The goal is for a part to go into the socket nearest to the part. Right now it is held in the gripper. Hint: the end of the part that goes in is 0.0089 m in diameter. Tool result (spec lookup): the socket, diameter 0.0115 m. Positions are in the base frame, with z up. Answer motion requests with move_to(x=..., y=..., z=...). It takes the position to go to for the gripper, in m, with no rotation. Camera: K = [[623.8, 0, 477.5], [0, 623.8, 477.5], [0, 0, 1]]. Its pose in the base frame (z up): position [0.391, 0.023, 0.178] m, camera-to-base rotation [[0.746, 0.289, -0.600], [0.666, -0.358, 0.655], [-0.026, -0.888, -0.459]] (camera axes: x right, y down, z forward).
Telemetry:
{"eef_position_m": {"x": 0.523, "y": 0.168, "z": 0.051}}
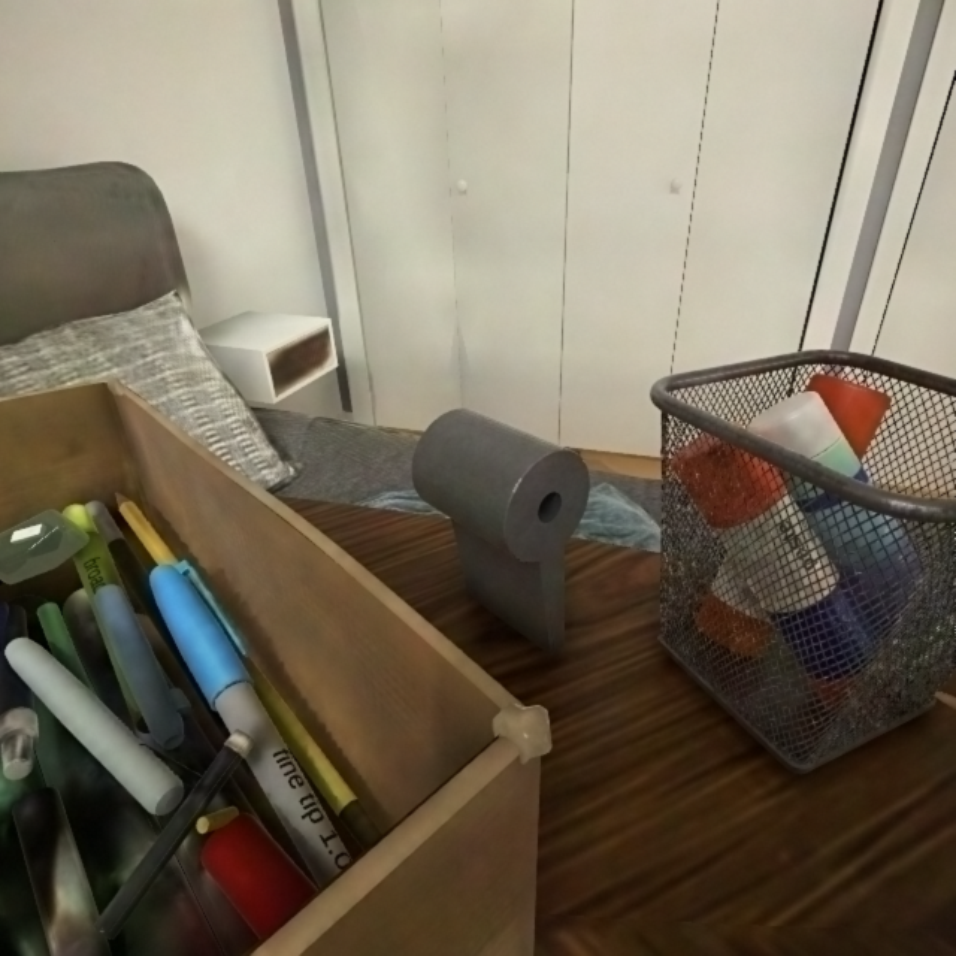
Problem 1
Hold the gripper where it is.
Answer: move_to(x=0.523, y=0.168, z=0.051)
